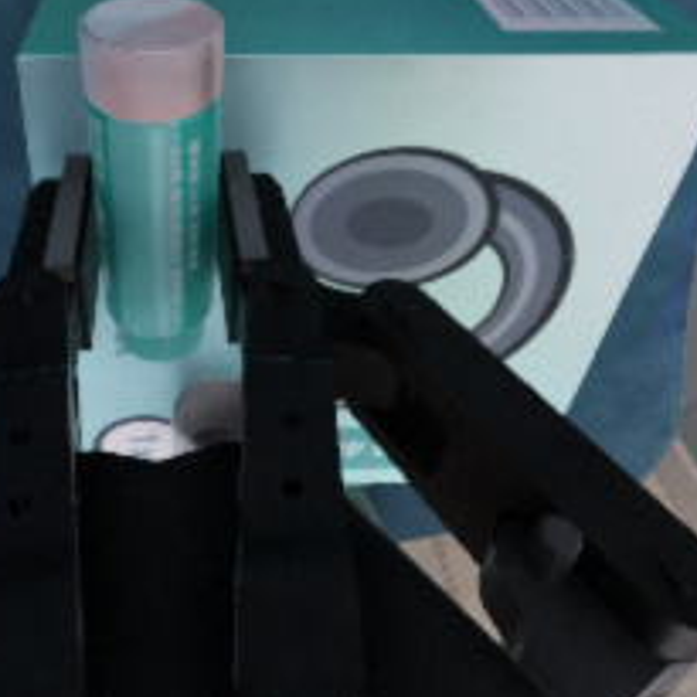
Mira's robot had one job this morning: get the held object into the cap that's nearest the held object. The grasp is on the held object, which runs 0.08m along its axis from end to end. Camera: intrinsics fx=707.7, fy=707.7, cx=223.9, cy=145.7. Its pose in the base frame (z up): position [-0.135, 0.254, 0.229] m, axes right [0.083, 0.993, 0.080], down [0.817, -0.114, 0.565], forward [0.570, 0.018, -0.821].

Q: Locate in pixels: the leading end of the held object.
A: x=161, y=327
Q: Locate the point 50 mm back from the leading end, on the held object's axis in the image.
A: x=156, y=156
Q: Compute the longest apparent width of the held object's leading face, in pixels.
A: 88 px
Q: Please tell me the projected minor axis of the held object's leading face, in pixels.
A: 67 px
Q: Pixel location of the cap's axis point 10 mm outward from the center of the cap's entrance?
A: x=220, y=389
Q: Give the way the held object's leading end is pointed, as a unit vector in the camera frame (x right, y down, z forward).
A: [-0.03, 0.83, 0.56]
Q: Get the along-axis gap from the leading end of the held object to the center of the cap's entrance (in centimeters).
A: 3.64 cm
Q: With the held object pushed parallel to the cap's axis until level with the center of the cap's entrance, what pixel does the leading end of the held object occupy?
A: x=163, y=422
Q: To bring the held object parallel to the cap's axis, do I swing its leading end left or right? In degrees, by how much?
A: 0 degrees
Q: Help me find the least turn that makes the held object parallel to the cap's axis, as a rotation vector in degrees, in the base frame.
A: [0, -1, 0]
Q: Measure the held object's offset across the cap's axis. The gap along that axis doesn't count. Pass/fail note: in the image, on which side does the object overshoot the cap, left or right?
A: Left
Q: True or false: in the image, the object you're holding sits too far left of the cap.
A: True
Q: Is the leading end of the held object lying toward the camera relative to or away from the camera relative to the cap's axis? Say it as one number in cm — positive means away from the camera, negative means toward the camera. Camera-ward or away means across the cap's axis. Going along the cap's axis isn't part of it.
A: -0.28
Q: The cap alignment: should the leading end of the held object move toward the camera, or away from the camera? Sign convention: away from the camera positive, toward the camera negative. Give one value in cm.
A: 0.28
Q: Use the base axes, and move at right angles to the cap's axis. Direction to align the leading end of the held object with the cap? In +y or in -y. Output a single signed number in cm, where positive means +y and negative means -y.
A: 1.49
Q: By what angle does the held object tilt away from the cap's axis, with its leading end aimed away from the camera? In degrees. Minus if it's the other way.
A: 1
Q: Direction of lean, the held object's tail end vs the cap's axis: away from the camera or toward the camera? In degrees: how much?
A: Toward, 1 degree
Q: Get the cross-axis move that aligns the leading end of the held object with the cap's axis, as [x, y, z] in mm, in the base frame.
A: [1.8, 14.9, -2.0]
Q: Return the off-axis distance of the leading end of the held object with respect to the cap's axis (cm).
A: 1.52 cm
